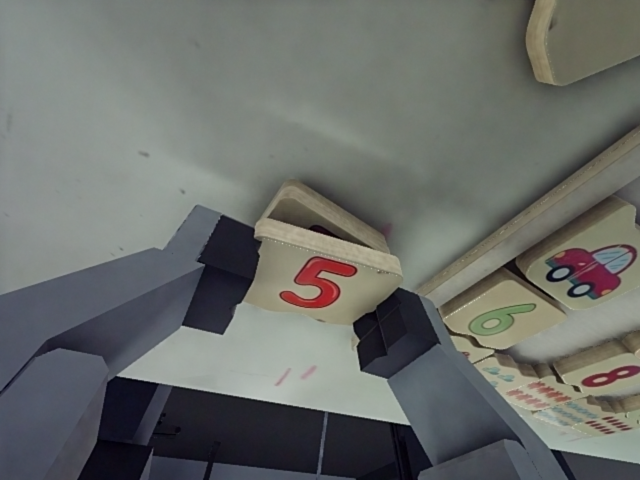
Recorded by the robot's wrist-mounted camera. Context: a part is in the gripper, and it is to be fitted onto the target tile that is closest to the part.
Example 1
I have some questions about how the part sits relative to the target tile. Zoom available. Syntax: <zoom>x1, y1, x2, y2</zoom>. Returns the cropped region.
<zoom>150, 110, 470, 430</zoom>
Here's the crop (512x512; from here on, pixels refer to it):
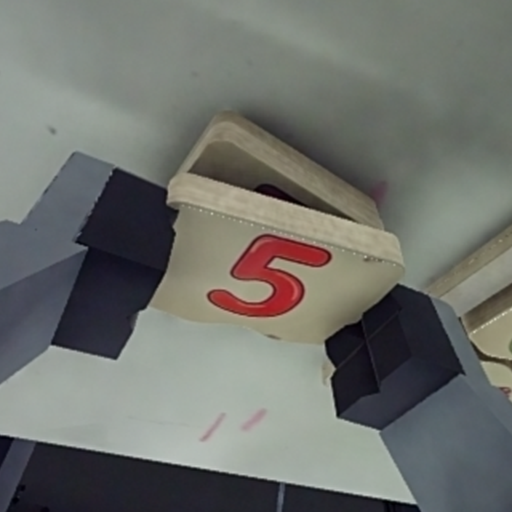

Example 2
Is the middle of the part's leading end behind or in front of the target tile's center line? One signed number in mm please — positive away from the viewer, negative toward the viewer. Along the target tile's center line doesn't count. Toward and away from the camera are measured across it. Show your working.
Leading end at [264, 260], target tile at [262, 248]
Gap along the axis ≈ 3.0 mm
Pushed straight on, it lands at [264, 248]
Its miss has a component of 0.2 px toward the viewer
Scale that way ≈ 4.27 px/mm
Offset = 0.2 / 4.27 = 0.0 mm
Answer: 0.0

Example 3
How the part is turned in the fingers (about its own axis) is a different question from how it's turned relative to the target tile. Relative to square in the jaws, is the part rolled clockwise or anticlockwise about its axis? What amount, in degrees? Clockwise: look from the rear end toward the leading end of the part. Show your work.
Across its leading end, its midline runs from [156, 232] to [360, 286]
Square in the fingers, that would run from [161, 221] to [351, 294]
So it's rolled about 9° anticlockwise
Answer: 9 deg anticlockwise

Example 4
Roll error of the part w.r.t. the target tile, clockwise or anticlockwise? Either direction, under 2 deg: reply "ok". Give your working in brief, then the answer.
Across its leading end, its midline runs from [156, 232] to [360, 286]
Matched to the target tile, that would run from [166, 213] to [344, 299]
So it's rolled about 16° anticlockwise
Answer: anticlockwise

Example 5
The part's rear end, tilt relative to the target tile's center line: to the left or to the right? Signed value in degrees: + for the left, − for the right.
1

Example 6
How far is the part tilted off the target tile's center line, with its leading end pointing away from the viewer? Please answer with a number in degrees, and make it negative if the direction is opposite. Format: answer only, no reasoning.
-7

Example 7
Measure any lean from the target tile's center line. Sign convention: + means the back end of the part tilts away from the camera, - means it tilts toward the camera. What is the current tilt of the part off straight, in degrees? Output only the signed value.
+7
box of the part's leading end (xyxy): [144, 167, 406, 323]
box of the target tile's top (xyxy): [144, 141, 384, 318]
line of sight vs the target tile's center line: 44 deg
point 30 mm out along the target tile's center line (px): [252, 431]
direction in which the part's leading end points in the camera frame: [0.05, -0.70, 0.71]
